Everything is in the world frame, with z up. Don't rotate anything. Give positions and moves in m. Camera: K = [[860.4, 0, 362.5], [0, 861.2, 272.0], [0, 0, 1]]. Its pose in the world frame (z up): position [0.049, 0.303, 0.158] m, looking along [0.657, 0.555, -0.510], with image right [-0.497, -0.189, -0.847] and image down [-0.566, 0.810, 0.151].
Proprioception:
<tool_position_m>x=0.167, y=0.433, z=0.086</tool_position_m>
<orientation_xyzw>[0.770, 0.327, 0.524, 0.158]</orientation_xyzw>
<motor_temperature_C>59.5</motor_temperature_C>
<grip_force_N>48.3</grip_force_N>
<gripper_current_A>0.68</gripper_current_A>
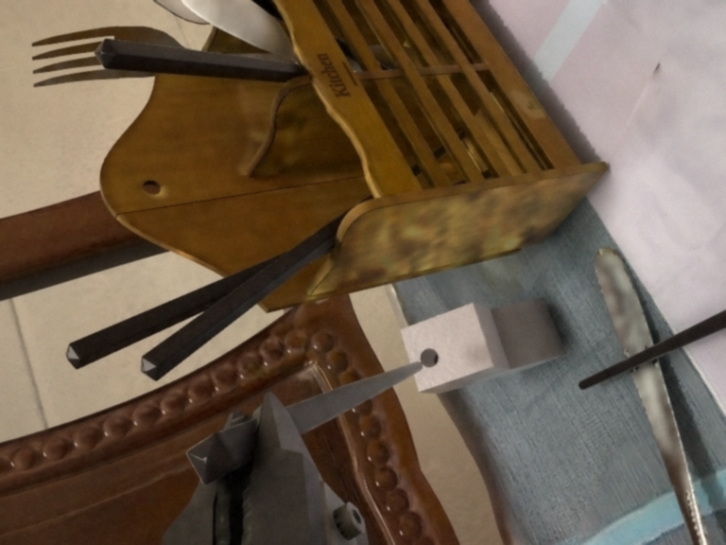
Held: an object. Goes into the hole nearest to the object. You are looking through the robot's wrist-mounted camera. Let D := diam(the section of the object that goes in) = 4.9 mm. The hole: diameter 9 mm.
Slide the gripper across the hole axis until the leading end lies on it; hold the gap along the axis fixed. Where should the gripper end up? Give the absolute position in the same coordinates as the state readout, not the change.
x=0.173, y=0.431, z=0.087
